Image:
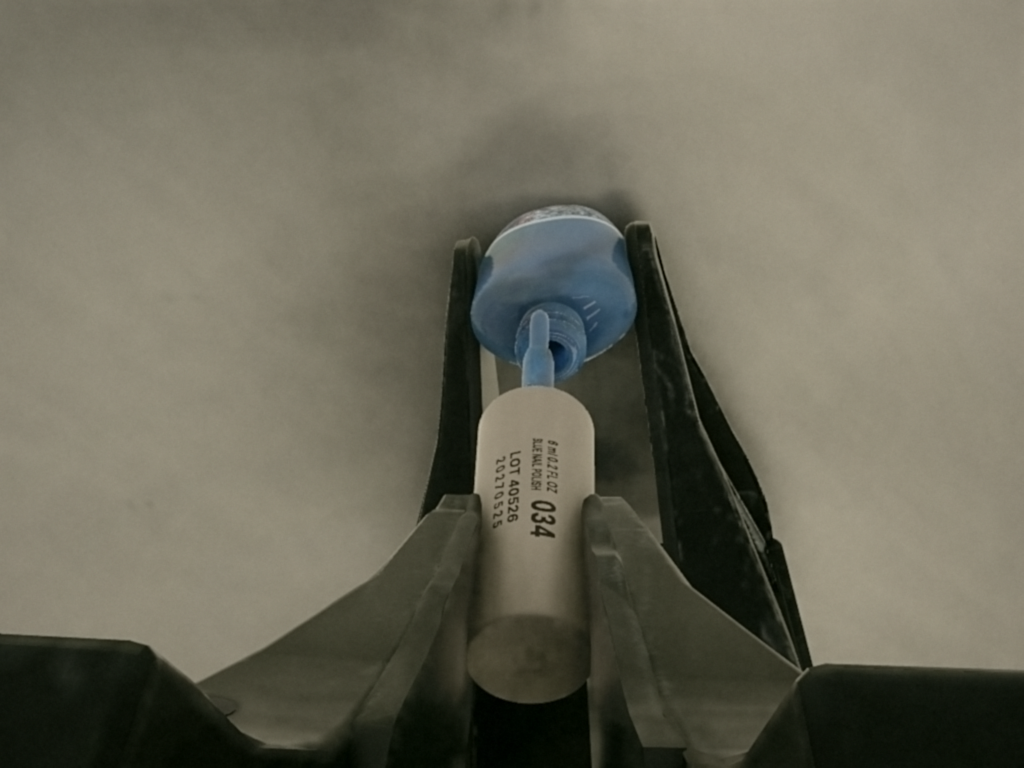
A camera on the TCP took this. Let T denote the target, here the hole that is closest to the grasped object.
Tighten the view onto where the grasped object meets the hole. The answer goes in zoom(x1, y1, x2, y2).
zoom(430, 200, 670, 440)
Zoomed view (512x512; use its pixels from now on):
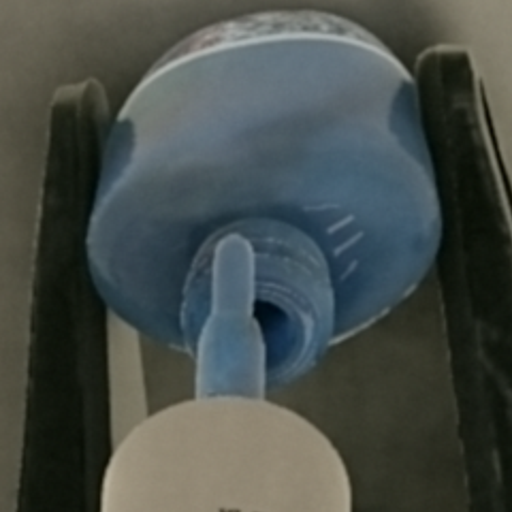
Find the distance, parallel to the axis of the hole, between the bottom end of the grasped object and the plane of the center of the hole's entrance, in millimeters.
3 mm
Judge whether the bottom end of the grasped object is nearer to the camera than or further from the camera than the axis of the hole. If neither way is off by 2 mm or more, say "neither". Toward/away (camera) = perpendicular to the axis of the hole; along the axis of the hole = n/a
Nearer
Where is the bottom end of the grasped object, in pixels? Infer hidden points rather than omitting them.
(234, 241)
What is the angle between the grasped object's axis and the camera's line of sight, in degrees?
30°
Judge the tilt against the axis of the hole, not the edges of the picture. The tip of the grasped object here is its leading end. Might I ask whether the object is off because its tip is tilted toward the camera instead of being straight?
Yes
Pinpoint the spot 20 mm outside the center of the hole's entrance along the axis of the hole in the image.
(250, 454)
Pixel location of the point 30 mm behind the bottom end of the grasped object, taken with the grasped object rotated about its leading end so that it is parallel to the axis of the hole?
(222, 422)
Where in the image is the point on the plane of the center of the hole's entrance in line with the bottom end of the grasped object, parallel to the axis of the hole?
(235, 224)
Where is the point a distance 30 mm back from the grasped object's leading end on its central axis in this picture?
(227, 460)
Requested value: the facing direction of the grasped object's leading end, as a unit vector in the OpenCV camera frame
[0.04, -0.56, 0.83]
